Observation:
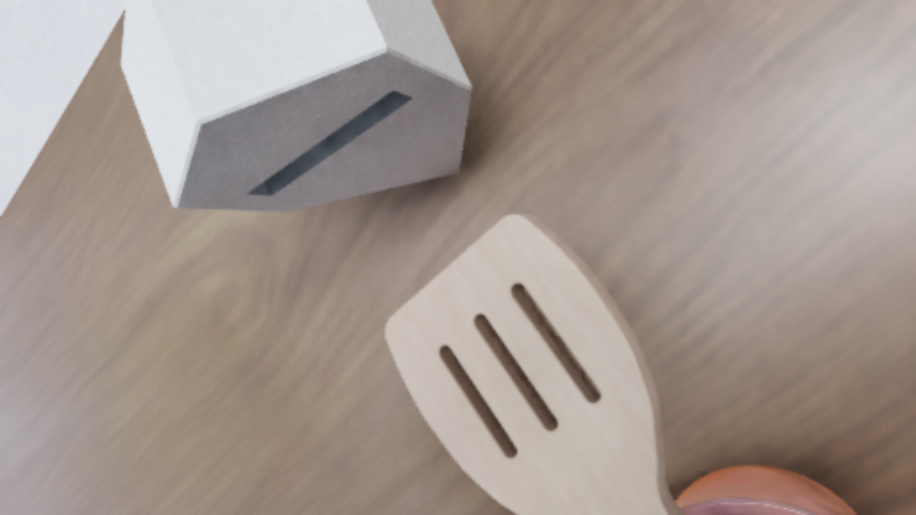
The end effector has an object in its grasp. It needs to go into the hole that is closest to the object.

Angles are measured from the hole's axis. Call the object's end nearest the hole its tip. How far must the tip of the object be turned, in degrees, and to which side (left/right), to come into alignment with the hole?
10 degrees, right

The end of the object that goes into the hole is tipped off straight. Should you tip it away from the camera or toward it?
toward

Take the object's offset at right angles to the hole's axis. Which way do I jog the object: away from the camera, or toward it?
away

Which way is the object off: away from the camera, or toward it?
toward

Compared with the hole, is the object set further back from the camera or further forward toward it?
Further forward

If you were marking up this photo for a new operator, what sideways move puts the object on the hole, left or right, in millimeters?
Left, 13.7 mm

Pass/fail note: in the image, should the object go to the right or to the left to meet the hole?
To the left
